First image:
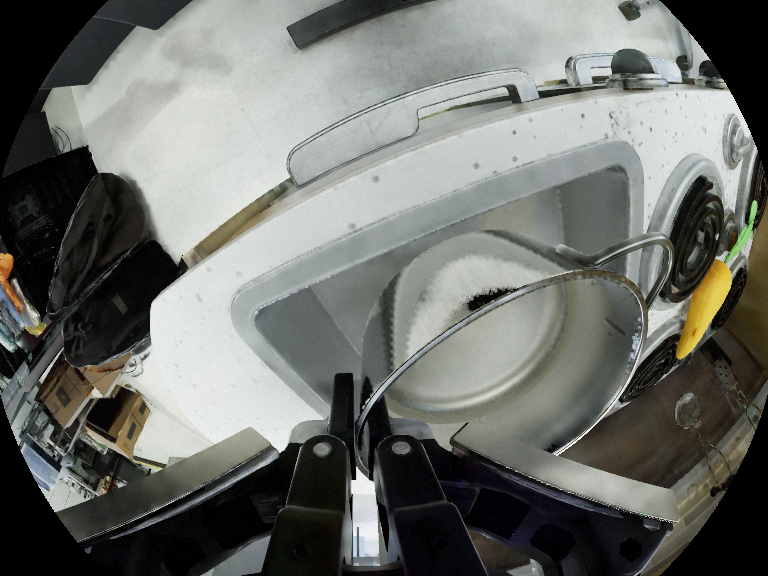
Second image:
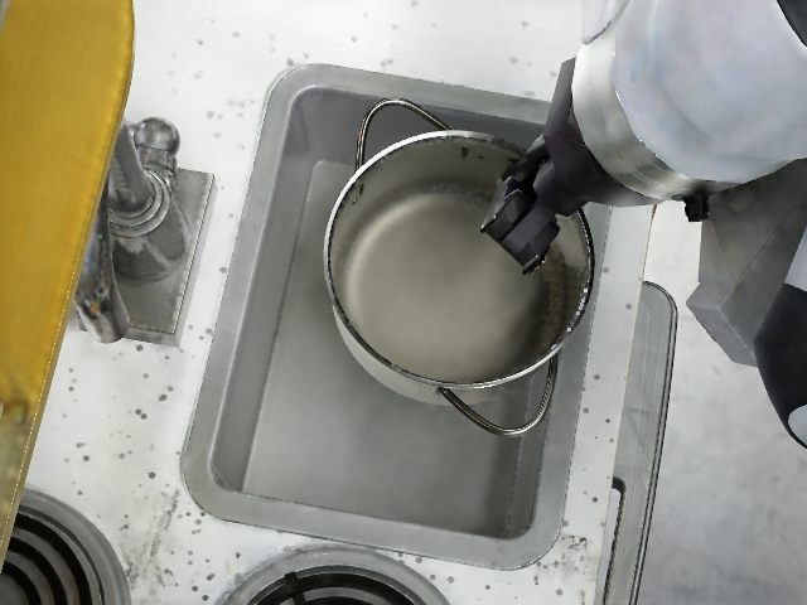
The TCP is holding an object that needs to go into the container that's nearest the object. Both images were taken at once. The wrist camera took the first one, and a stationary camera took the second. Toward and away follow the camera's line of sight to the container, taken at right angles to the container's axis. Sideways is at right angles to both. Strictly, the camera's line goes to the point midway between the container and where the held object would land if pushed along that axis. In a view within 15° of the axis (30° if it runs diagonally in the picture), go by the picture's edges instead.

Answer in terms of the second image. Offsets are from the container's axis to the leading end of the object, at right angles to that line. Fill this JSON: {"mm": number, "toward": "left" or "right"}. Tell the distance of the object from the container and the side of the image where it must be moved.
{"mm": 20.1, "toward": "left"}
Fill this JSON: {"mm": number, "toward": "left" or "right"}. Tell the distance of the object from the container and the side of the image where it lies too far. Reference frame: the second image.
{"mm": 20.1, "toward": "right"}
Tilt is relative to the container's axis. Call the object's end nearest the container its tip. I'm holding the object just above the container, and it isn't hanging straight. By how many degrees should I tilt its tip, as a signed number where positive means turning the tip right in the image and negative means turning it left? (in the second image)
2.9°
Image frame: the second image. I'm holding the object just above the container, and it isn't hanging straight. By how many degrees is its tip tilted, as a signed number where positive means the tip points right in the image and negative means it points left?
-2.9°
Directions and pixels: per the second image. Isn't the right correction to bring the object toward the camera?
Yes
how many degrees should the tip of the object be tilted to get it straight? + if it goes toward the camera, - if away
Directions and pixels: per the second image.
+4.8°
